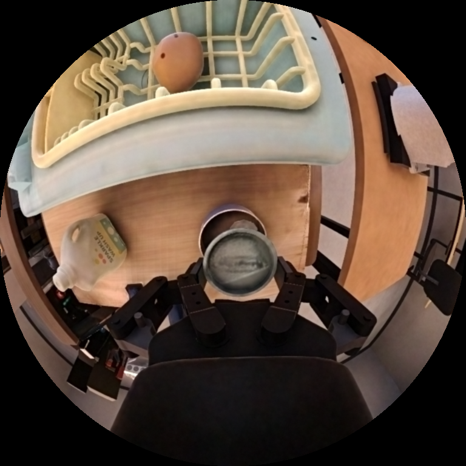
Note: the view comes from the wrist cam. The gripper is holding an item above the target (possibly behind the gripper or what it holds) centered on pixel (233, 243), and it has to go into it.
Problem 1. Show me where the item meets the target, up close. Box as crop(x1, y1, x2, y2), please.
crop(160, 200, 300, 340)
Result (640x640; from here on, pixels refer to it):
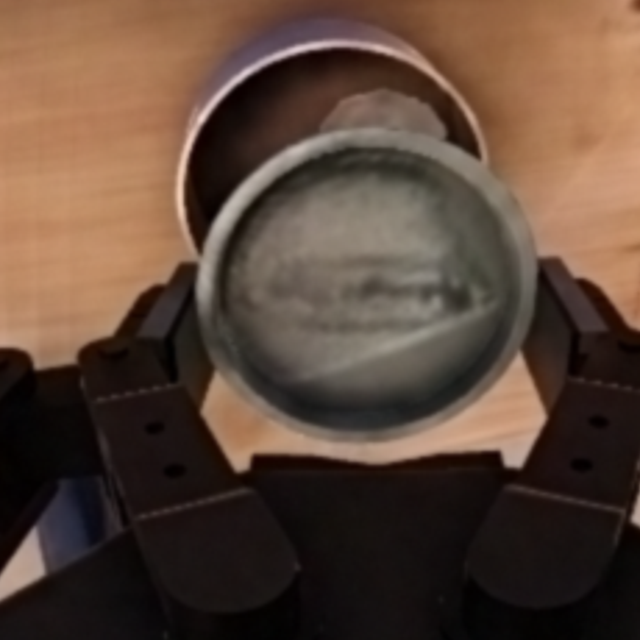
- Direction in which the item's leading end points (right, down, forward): [-0.08, -0.22, 0.97]
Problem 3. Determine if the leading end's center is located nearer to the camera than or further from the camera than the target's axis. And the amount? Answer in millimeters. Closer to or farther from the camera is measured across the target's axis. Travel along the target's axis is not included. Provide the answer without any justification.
17.0 mm further
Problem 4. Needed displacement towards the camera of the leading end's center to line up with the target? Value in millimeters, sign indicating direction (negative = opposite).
+17.0
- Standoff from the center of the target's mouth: 6.3 mm
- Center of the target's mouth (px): [336, 197]
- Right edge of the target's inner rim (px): [482, 153]
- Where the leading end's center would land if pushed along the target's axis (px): [361, 268]
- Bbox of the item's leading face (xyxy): [224, 143, 504, 405]
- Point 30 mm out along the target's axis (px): [359, 273]
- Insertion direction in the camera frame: [-0.11, -0.34, 0.93]
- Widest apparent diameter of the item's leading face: 283 px
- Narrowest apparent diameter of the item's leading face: 259 px
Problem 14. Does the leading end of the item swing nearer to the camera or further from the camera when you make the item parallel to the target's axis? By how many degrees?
8.0 degrees nearer
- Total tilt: 8.0 degrees
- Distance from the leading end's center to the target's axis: 17.1 mm
